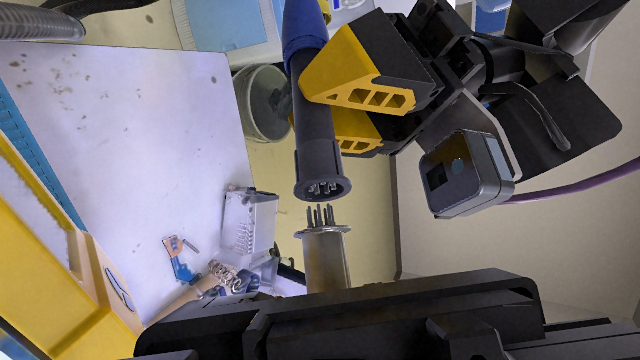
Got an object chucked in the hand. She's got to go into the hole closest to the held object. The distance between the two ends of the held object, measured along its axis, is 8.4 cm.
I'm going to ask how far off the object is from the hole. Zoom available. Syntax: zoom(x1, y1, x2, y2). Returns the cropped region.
zoom(210, 140, 400, 330)
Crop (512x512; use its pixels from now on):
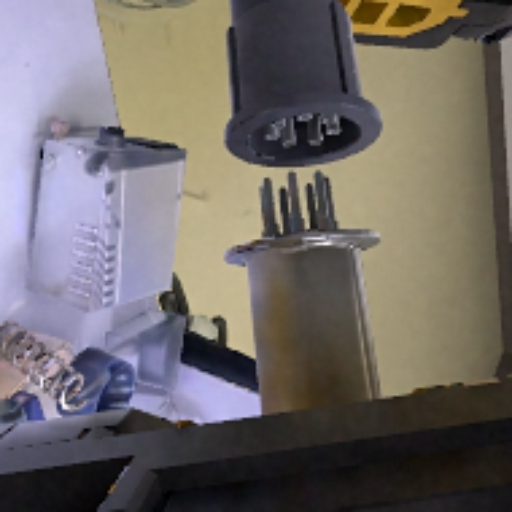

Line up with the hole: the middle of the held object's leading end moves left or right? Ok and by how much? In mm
Right, 3 mm

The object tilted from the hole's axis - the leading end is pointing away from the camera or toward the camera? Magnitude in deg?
Toward, 6°

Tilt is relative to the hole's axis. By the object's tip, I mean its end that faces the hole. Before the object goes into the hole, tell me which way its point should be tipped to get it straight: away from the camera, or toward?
Away

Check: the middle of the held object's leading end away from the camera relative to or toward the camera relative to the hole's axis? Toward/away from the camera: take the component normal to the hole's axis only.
Away

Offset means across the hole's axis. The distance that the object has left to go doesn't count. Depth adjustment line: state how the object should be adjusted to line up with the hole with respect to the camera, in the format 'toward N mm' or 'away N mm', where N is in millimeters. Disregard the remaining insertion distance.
toward 4 mm

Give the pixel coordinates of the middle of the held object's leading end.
[293, 179]

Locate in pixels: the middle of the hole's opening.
[304, 138]

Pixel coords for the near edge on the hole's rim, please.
[302, 115]

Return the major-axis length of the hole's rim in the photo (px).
112 px

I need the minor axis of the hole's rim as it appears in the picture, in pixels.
43 px

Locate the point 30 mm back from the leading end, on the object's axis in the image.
[313, 343]

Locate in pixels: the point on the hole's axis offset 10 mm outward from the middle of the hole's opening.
[309, 189]

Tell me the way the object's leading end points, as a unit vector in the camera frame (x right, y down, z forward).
[-0.12, -0.94, 0.33]

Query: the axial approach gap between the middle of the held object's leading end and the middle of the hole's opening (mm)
6 mm

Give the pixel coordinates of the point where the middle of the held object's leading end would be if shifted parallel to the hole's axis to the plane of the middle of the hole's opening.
[290, 147]
